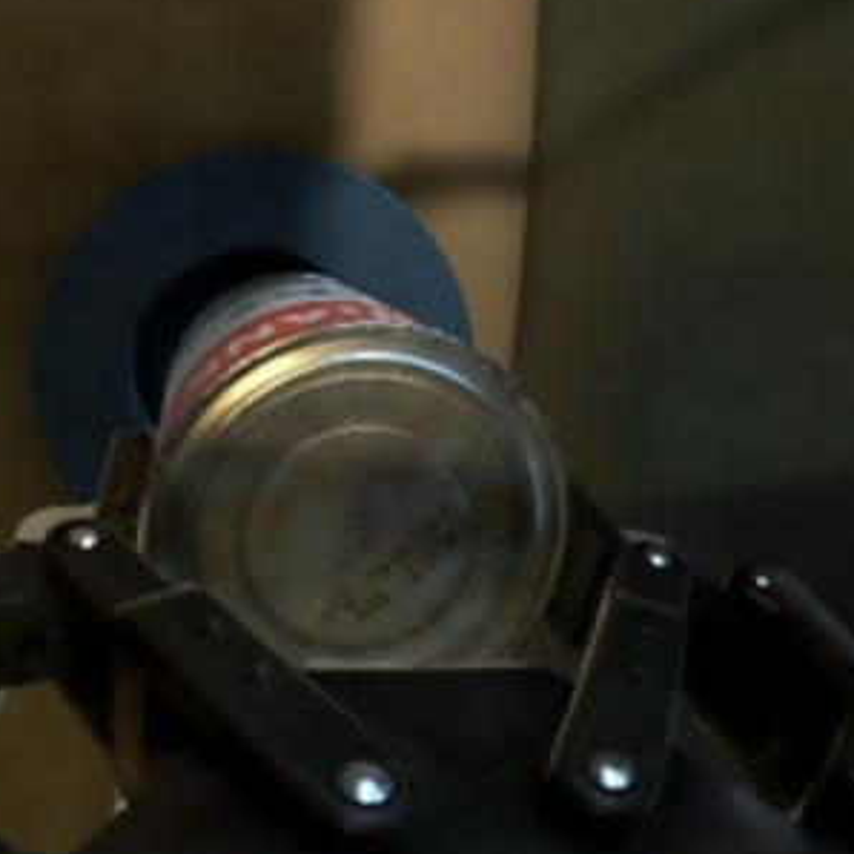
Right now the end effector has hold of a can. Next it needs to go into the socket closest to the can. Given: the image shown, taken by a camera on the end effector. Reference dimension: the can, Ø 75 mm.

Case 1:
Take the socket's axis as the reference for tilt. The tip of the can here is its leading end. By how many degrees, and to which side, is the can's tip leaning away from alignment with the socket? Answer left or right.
1.5 degrees, right
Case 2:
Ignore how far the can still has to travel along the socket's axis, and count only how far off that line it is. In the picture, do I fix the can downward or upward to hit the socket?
Fix it upward in the picture.
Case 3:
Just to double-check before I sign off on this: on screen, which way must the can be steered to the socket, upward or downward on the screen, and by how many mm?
Upward, 6.9 mm
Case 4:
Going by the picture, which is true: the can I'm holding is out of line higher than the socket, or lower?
lower
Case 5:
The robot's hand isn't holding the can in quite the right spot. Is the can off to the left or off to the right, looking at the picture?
It's off to the right.
